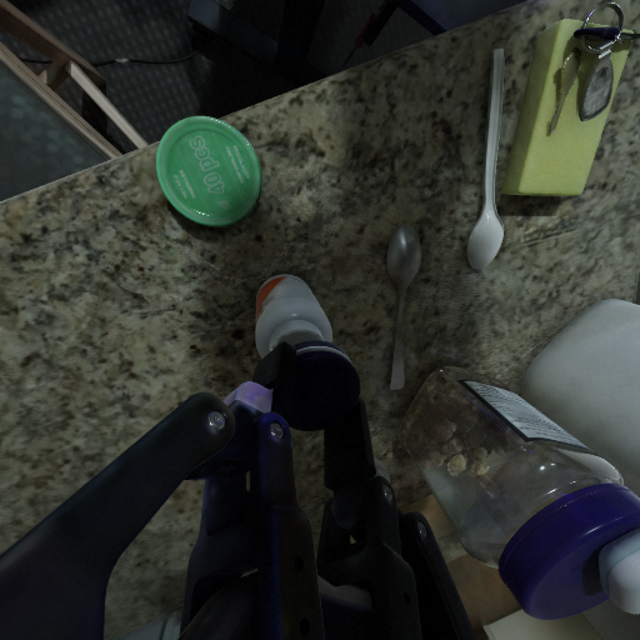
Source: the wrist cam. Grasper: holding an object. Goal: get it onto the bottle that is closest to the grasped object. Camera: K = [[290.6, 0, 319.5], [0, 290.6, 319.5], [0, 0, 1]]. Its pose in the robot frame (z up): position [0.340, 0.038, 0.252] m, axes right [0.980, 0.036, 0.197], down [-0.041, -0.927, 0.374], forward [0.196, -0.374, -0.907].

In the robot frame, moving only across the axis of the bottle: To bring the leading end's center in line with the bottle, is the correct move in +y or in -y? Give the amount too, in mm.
-y, 7.1 mm

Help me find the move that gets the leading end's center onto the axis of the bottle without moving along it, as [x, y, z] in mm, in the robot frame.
[-1.0, -7.1, 0.0]

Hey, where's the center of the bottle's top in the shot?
(299, 355)

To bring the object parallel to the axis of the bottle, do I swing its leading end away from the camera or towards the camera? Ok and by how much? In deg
0°

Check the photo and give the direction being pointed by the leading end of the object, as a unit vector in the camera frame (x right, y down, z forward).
[-0.20, -0.38, 0.91]

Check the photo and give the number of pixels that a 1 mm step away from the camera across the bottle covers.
1.5

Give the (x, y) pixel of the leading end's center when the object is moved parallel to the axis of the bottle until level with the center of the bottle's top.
(301, 344)

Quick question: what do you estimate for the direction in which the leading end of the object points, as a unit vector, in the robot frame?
[0.00, 0.00, -1.00]

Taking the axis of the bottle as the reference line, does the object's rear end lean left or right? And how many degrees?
0°

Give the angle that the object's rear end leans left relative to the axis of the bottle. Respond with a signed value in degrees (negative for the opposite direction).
0

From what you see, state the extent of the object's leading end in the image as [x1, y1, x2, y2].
[268, 339, 352, 412]

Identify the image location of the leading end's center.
(311, 377)

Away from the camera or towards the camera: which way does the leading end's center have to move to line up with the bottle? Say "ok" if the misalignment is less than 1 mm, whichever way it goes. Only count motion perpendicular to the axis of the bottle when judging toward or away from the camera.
Away

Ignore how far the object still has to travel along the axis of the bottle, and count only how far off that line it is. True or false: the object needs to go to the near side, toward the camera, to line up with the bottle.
False

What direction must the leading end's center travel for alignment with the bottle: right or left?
Left

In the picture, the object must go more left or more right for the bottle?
More left

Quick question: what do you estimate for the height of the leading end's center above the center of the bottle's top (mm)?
34.4 mm
